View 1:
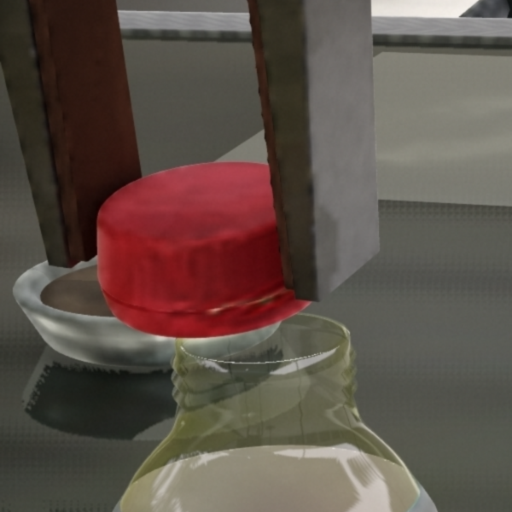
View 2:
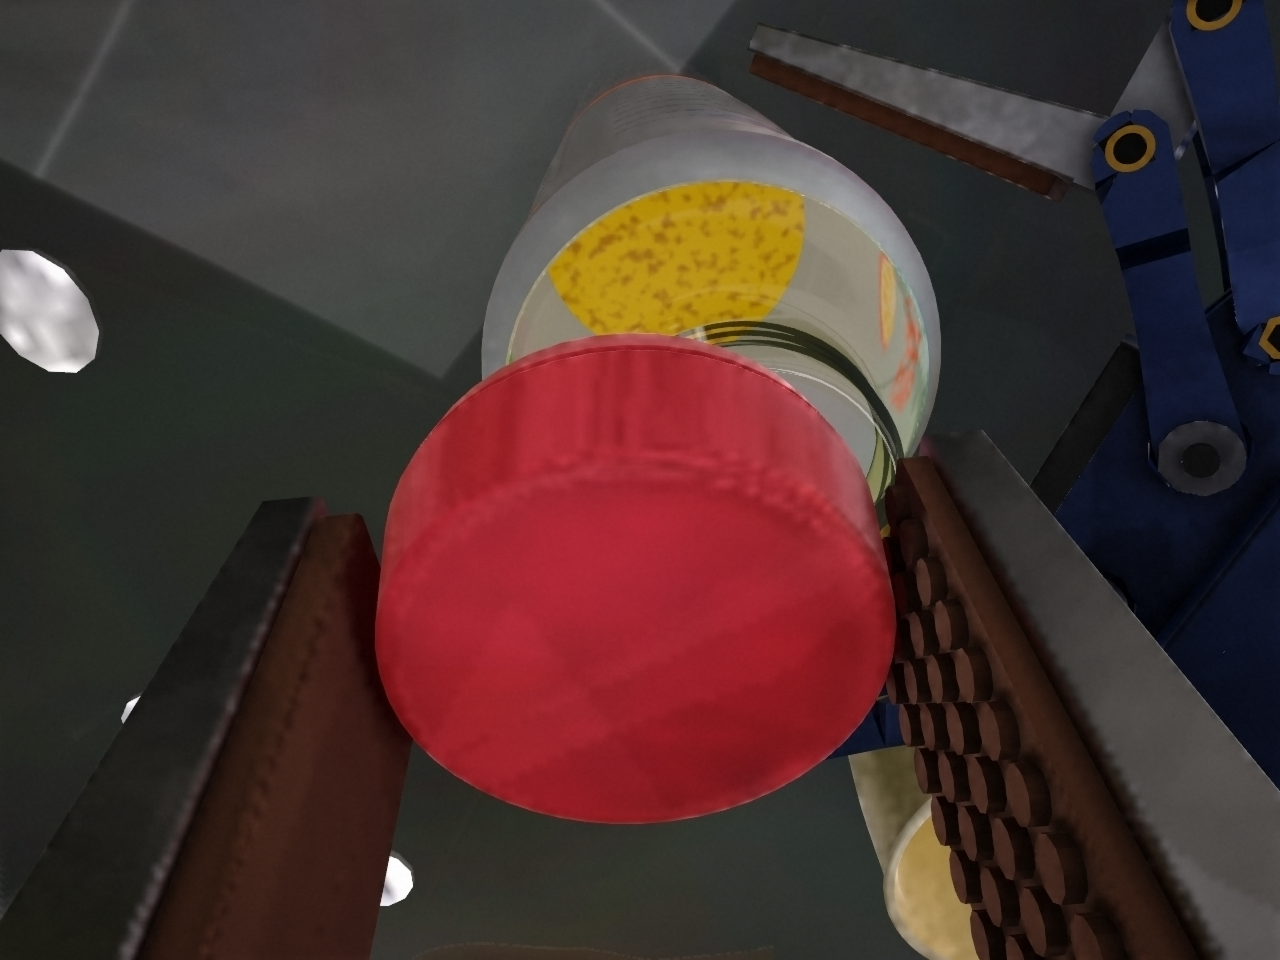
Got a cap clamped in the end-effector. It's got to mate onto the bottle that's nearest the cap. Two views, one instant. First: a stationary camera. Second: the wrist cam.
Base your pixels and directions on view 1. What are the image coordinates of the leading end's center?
(217, 295)
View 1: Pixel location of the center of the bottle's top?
(262, 337)
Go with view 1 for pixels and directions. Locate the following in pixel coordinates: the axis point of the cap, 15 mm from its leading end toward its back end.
(207, 214)
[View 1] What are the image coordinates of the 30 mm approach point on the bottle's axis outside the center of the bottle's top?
(253, 165)
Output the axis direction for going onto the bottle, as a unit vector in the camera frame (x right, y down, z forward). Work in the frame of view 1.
[0.03, 0.96, 0.29]
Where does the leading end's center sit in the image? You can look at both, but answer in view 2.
(630, 521)
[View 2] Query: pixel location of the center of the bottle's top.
(746, 514)
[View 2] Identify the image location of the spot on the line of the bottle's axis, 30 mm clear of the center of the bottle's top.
(806, 744)
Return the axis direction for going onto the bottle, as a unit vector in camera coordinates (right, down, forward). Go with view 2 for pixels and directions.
[-0.02, -0.46, 0.89]
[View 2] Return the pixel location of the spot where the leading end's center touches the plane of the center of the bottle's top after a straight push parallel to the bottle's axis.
(630, 493)
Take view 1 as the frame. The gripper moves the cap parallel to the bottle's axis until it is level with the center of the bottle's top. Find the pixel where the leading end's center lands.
(219, 324)
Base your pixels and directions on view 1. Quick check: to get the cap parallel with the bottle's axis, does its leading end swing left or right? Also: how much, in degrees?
left, 4 degrees
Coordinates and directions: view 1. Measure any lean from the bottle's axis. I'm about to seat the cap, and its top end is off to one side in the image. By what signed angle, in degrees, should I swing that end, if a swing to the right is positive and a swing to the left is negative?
4°
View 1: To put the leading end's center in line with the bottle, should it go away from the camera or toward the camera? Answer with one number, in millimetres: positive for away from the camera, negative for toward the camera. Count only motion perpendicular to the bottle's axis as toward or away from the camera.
-8.5
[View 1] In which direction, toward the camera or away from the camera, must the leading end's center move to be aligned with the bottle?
toward
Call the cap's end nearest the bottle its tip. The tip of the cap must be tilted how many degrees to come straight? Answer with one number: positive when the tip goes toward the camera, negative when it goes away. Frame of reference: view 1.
+7°
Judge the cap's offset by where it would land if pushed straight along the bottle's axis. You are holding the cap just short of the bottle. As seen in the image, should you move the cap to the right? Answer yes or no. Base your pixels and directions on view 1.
Yes
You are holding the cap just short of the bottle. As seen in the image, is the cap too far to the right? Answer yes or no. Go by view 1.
No
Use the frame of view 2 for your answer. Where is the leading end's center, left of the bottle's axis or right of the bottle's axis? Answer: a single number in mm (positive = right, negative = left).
-10.4
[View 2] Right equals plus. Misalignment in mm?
-10.4 mm
